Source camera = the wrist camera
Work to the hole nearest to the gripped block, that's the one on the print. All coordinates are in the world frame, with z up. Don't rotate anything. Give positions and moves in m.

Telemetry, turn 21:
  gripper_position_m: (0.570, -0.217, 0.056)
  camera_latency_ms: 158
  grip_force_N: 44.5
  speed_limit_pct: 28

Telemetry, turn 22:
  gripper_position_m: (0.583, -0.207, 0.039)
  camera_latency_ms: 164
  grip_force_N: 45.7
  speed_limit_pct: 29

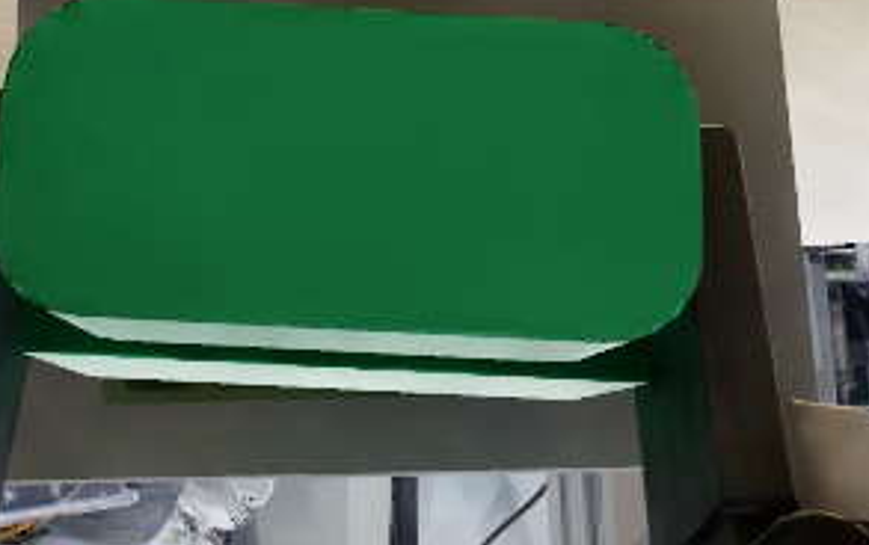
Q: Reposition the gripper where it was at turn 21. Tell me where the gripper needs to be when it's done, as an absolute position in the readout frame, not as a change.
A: (0.570, -0.217, 0.056)
